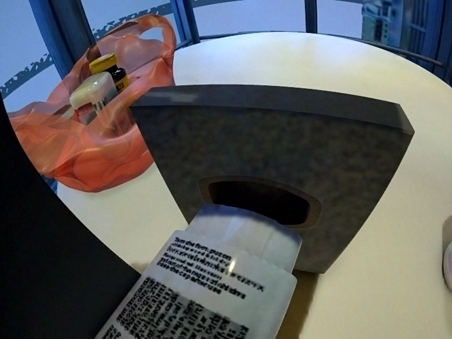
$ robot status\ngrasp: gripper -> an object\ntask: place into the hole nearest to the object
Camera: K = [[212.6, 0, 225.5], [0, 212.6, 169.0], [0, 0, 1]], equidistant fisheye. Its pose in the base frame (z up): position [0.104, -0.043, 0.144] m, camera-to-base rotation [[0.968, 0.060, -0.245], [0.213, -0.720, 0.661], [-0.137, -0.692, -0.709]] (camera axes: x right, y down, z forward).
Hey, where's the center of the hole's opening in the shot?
(257, 204)

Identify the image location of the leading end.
(249, 230)

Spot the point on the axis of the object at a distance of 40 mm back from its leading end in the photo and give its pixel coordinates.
(195, 327)

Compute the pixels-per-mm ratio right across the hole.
2.4

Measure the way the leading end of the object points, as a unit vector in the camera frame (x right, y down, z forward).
[0.45, -0.61, 0.66]

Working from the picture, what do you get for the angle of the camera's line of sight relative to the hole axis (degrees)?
57 deg

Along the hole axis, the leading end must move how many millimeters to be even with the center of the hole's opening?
12.4 mm

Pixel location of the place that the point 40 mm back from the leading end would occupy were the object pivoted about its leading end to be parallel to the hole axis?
(211, 334)

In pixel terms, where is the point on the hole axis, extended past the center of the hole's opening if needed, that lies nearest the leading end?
(249, 231)

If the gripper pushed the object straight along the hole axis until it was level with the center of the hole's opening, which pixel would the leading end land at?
(257, 204)

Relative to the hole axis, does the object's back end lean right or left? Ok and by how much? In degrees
left, 8 deg

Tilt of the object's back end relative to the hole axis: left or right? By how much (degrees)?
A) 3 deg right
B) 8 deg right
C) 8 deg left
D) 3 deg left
C

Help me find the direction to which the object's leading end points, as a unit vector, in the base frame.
[0.24, 0.97, -0.11]

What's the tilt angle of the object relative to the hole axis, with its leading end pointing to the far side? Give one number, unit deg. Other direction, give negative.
5

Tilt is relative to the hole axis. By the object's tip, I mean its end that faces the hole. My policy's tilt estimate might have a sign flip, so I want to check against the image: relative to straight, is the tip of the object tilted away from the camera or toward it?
The tip is tilted away from the camera.
